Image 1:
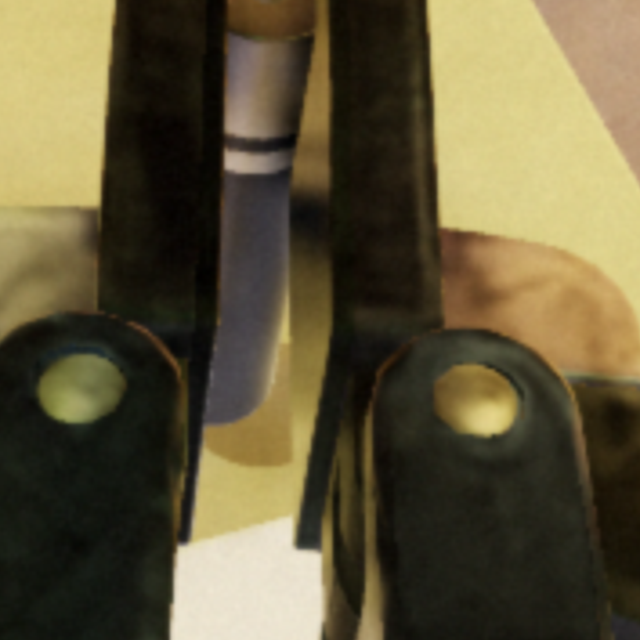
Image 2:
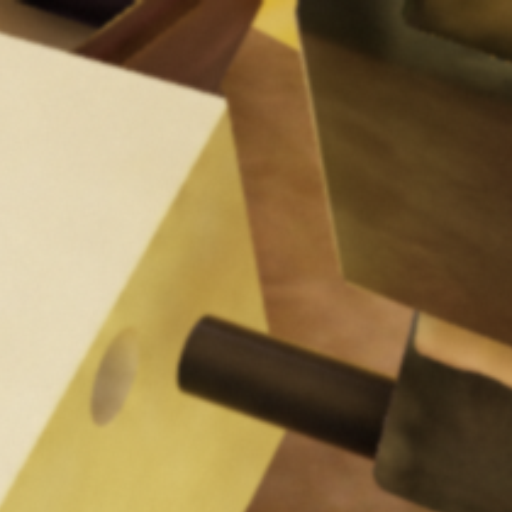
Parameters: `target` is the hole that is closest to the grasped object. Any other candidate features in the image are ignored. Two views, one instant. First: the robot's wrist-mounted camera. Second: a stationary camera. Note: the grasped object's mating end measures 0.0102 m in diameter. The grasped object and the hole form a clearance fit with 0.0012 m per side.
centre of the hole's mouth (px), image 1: (257, 400)
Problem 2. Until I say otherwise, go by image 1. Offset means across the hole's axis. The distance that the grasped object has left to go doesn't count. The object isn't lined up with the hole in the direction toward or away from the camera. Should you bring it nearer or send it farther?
Farther
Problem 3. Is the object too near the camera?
Yes
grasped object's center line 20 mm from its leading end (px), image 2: (345, 406)
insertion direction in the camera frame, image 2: [-0.89, -0.31, 0.33]
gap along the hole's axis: 7.8 mm
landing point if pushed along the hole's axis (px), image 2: (135, 333)
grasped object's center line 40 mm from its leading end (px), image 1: (263, 19)
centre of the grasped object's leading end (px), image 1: (207, 376)
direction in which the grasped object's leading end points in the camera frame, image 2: [-0.90, -0.33, 0.29]
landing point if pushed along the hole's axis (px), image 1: (195, 432)
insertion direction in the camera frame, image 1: [-0.17, 0.67, 0.72]
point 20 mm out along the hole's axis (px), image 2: (265, 428)
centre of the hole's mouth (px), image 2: (115, 376)
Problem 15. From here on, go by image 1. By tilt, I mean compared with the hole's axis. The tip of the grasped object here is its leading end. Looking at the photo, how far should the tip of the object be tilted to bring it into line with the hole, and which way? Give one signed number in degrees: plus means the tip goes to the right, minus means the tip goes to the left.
-1.5°
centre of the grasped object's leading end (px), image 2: (192, 352)
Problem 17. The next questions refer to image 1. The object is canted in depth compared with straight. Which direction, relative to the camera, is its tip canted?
Toward the camera
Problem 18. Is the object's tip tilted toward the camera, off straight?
Yes.
